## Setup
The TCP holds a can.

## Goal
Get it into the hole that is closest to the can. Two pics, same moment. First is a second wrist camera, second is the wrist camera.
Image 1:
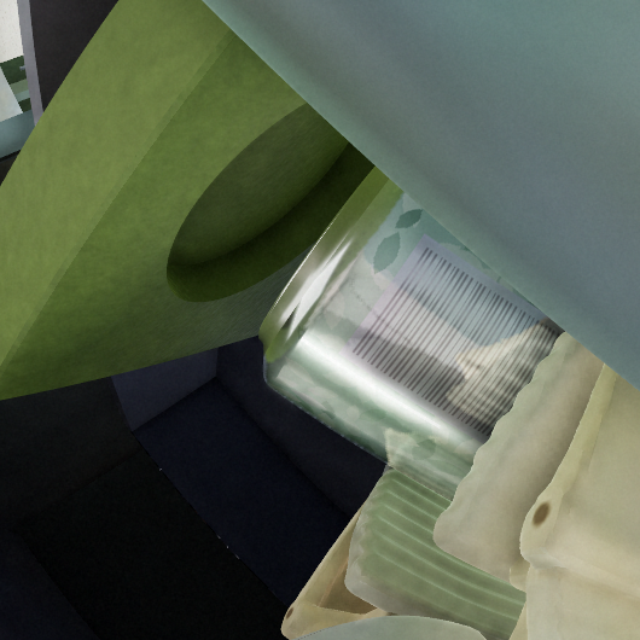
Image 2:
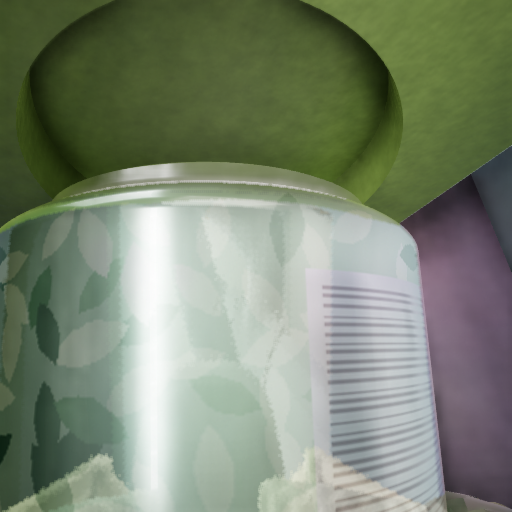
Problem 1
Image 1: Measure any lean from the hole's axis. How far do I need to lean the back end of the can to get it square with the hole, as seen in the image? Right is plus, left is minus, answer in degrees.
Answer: -10°
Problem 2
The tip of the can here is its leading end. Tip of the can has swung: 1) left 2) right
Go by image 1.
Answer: 1
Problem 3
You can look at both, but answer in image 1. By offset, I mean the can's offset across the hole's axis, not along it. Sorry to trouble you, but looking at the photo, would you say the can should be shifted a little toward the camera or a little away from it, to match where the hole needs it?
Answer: toward
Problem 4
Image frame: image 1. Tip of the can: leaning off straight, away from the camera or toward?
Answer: Toward
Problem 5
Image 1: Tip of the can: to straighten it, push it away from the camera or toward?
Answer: Away
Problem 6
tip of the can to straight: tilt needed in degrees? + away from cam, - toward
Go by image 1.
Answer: +13°
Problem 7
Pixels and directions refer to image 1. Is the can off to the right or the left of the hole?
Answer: It's off to the left.
